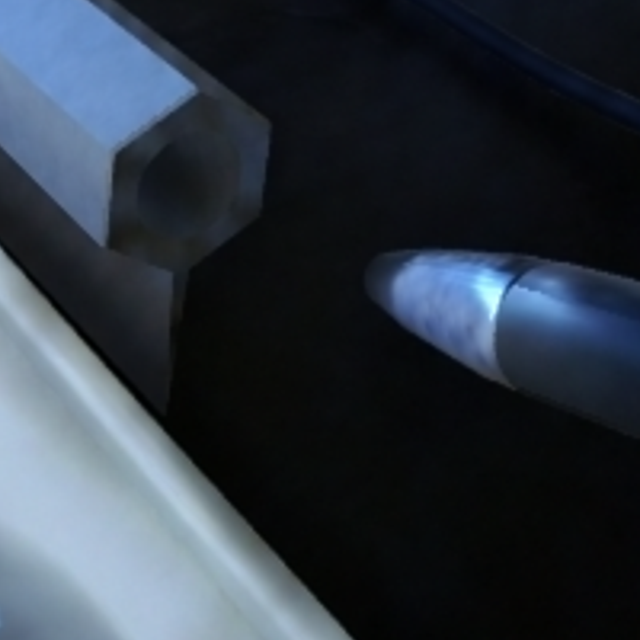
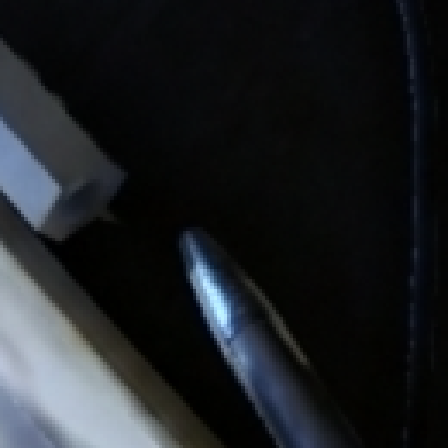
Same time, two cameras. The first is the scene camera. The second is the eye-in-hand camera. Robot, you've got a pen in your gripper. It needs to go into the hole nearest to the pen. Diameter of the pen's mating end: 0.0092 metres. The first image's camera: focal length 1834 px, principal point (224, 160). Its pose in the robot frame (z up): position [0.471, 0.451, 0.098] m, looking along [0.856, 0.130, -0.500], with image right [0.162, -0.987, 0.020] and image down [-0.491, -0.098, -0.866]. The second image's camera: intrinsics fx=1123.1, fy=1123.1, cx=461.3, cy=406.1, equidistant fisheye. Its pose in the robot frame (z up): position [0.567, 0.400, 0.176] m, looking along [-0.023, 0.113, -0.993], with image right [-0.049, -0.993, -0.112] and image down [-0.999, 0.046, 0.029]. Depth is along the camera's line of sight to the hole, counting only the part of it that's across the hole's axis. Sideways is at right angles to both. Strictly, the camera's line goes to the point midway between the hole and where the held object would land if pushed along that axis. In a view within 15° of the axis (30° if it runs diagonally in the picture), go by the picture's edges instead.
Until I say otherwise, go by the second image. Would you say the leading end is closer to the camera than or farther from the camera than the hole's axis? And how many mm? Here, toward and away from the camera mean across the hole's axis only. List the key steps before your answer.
The second image: leading end at (192, 237), hole at (83, 202)
The first image: leading end at (386, 278), hole at (189, 186)
Let g be the gap along the axis, d the offset away from the second image's camera, and s the offset to the right in the second image
s ≈ 8.5 mm
In the second image it looks 14.8 mm out along the axis: 0.91 g + 0.41 d - 0.01 s = 14.8
In the first image it looks -4.6 mm across the axis (down is positive): 0.79 d - 0.61 s = -4.6
Solving: g = 16.0 mm, d = 0.7 mm
=> 0.7 mm farther
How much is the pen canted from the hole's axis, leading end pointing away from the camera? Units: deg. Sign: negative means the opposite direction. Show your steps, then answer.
If it were straight, the pen would be seen about 71° from end-on
It's seen about 51° from end-on
Its tail end leans 71 - 51 = 20° closer to the camera, so its leading end points farther from the camera
=> 20
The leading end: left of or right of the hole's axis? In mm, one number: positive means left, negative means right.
-8.5
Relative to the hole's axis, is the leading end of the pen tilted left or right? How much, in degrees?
9° right
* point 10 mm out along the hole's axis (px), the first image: (256, 244)
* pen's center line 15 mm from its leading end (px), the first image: (494, 312)
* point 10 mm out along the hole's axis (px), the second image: (123, 247)
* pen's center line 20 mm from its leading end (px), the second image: (250, 334)
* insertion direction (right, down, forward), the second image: [-0.69, -0.72, 0.06]
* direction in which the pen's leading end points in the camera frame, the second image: [-0.53, -0.74, 0.41]
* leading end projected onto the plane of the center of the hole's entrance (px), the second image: (126, 165)
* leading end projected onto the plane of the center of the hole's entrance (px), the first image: (274, 185)
